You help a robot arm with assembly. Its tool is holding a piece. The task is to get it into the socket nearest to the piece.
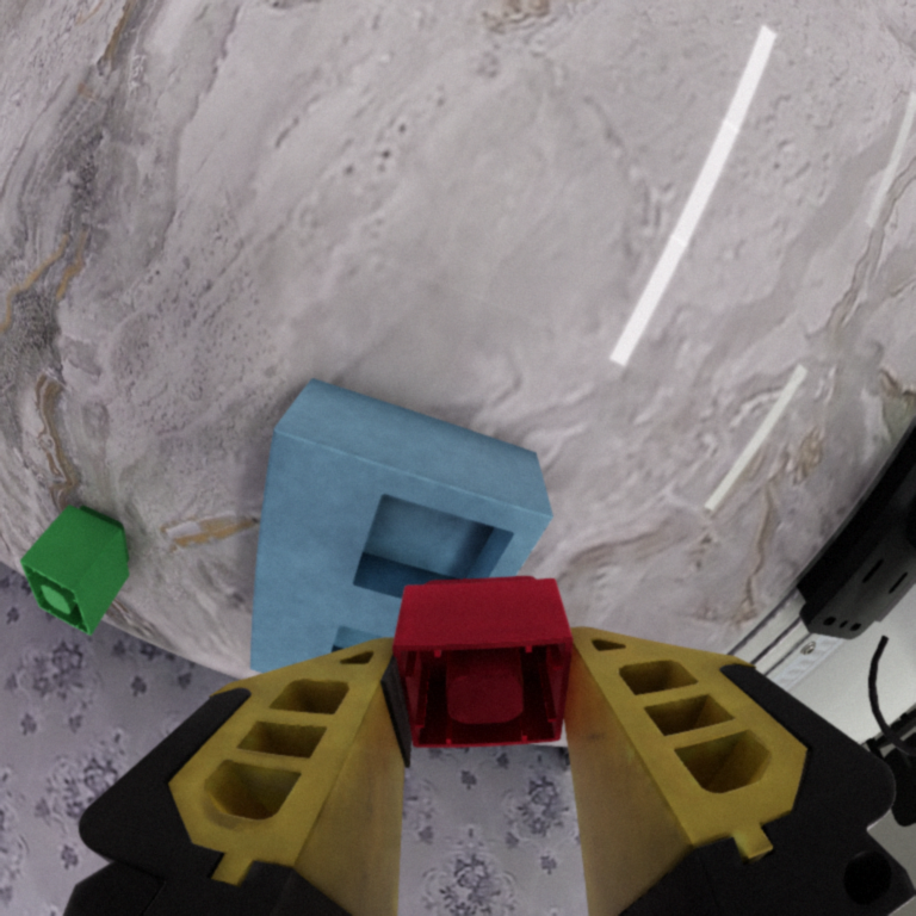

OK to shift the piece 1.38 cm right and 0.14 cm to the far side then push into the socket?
Not yet. That move goes the wrong way. Tilt the piece's rear end 12° to the far side, pivoting on its leading end. Turn it 24° clockwise, as seen from its rear end. Shift the piece 1.38 cm left and 0.14 cm to the far side. Then push it straight in.
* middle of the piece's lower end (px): (482, 623)
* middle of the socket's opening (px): (428, 561)
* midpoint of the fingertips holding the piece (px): (482, 642)
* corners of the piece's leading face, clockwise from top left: (419, 579), (540, 573), (536, 659), (430, 664)
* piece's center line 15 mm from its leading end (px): (483, 668)
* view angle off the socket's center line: 44°
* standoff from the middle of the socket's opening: 2.23 cm
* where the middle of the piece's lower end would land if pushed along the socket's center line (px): (479, 558)
